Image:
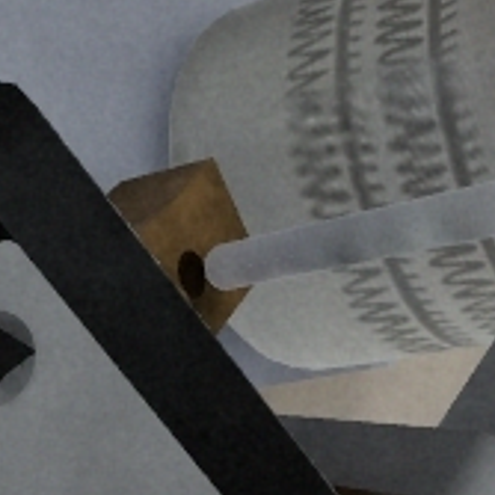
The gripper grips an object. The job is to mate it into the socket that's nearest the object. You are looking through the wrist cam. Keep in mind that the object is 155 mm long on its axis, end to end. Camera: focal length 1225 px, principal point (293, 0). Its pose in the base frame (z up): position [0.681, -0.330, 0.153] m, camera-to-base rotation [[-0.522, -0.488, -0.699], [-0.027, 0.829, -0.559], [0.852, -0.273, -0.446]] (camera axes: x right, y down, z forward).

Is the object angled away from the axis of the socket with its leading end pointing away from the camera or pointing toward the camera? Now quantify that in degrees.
Away, 13 degrees
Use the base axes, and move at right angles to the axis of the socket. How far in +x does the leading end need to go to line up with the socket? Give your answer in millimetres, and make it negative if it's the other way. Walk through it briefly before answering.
Move down in the image ≈ 0.0 mm, along [-0.44, 0.90, 0.00]
Move away from the camera ≈ -3.5 mm, along [-0.90, -0.44, 0.00]
x: 0.0 × -0.44 + -3.5 × -0.9 = 3.2 mm
=> 3.2
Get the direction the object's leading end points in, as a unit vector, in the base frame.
[-0.20, -0.10, -0.97]
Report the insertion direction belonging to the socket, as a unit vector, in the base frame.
[0.00, 0.00, -1.00]
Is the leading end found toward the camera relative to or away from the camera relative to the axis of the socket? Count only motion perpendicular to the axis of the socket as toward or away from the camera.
Away
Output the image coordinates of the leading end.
(217, 268)
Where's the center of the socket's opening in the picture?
(192, 274)
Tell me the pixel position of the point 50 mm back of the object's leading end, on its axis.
(441, 219)
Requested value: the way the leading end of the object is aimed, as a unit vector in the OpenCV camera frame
[-0.72, 0.29, 0.63]
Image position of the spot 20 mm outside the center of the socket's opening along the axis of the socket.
(288, 253)
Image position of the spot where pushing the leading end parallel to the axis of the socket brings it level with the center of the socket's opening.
(203, 271)
